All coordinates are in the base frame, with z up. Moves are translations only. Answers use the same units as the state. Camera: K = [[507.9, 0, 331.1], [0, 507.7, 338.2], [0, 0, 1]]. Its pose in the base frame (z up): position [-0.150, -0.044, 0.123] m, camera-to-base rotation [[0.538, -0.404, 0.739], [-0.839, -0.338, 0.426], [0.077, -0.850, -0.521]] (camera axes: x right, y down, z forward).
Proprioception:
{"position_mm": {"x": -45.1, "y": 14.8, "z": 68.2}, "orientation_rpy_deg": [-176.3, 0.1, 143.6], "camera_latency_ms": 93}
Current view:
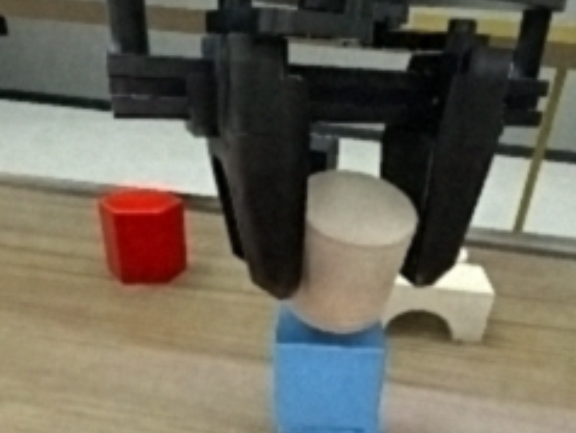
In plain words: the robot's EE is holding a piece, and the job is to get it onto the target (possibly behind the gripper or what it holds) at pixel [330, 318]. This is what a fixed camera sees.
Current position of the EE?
{"x": -45.1, "y": 14.8, "z": 68.2}

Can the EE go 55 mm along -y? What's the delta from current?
{"x": 0.0, "y": -55.0, "z": 0.0}
